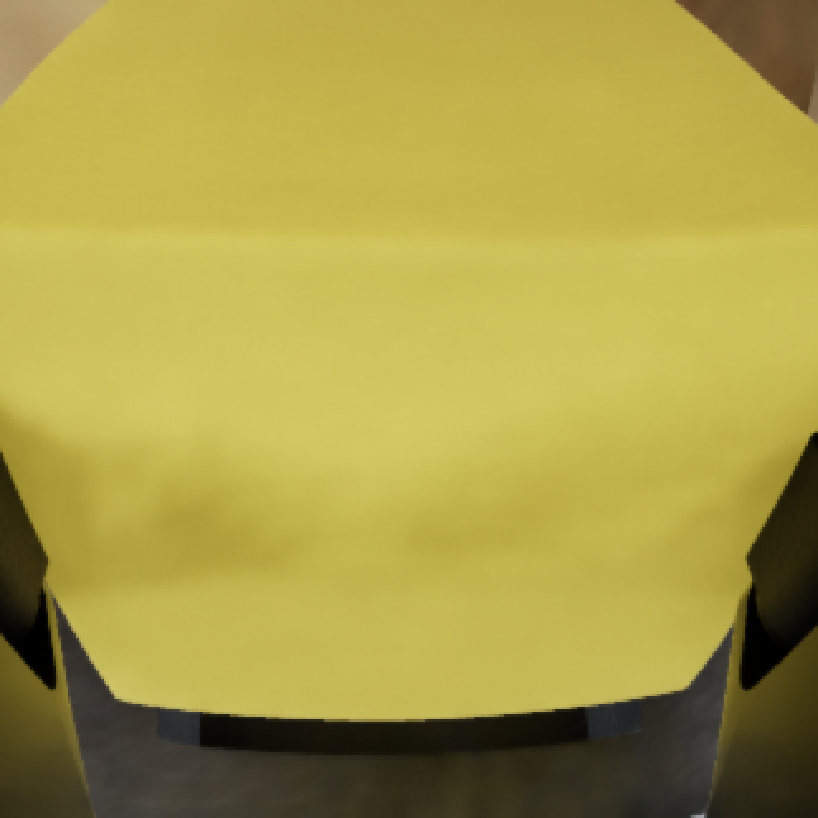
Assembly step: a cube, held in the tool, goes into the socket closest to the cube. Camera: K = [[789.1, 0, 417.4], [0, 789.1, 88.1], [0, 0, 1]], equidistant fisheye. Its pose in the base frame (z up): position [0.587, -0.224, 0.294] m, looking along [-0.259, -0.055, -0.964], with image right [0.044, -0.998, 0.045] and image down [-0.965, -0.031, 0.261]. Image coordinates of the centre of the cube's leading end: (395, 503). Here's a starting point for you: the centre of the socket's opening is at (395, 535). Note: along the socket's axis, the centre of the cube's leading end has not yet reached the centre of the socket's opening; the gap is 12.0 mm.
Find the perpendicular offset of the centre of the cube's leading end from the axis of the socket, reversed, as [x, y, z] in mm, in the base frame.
[-0.1, -0.5, 0.2]
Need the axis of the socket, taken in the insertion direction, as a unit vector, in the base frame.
[-0.92, 0.00, -0.40]
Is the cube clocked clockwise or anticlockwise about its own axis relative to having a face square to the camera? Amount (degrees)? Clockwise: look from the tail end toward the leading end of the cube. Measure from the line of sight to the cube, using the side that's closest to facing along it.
1.7 degrees anticlockwise
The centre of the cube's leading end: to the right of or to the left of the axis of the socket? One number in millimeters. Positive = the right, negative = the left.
-0.5
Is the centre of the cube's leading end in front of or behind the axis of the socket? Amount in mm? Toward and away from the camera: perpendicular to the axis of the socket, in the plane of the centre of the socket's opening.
0.1 mm behind
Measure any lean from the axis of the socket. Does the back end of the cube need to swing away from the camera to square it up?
No
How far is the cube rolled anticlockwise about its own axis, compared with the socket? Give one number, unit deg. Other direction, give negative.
-0.3
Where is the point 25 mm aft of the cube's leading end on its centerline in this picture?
(396, 361)
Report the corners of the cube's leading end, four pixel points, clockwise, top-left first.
(201, 344), (578, 342), (687, 694), (114, 705)
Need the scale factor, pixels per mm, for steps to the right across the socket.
7.3
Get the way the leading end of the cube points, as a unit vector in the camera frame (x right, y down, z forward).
[-0.02, 0.92, 0.38]
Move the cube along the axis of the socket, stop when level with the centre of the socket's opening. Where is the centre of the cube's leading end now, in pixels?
(392, 533)
